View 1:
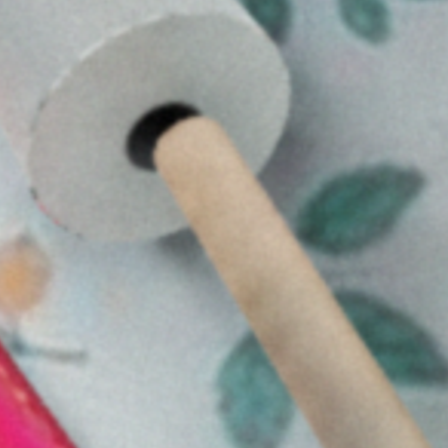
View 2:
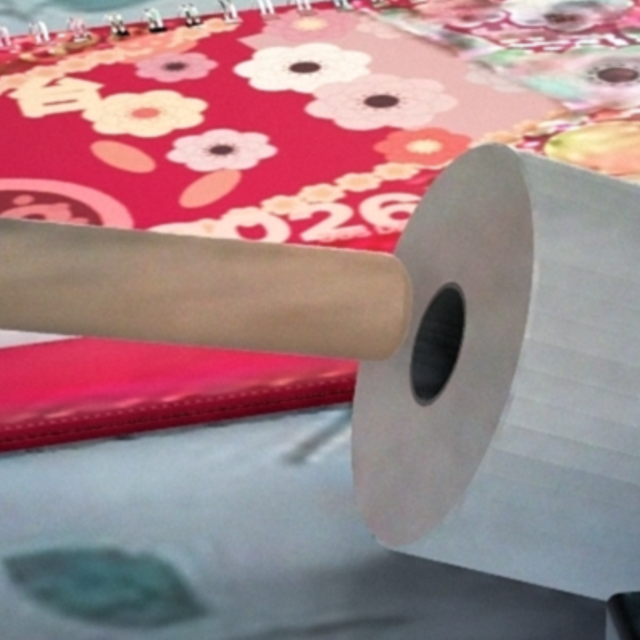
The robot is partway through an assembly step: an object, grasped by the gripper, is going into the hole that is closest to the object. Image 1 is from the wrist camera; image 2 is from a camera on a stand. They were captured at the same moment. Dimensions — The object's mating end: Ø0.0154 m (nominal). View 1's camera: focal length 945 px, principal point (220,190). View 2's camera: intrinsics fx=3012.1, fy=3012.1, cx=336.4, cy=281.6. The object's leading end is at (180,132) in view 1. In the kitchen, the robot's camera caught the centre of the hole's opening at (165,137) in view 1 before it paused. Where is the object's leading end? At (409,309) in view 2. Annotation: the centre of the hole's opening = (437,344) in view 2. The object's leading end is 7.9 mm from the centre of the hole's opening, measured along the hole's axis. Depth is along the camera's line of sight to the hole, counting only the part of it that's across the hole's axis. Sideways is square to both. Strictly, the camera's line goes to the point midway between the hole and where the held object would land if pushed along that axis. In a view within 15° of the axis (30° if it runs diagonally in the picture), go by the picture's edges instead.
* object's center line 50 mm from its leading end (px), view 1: (306,335)
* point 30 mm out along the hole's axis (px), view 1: (225,229)
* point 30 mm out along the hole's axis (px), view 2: (245,293)
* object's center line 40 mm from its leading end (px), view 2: (129,284)
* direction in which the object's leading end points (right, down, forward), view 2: [0.98, 0.09, 0.20]
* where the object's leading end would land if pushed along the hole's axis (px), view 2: (459,323)
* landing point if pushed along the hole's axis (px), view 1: (165,110)
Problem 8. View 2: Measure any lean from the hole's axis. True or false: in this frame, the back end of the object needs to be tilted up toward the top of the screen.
True
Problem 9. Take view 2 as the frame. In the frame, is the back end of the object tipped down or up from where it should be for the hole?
down
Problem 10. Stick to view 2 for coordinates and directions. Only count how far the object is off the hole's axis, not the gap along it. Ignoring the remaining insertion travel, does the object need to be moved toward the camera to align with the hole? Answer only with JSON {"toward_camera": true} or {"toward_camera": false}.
{"toward_camera": false}
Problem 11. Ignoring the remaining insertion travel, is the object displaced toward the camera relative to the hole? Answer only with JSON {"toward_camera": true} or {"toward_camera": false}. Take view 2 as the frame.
{"toward_camera": true}
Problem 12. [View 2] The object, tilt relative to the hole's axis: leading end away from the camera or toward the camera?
toward
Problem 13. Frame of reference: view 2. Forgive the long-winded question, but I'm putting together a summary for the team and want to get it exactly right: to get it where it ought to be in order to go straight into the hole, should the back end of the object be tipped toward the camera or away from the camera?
Toward
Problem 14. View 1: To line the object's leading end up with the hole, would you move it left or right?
left
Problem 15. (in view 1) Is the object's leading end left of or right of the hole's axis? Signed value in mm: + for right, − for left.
3.1
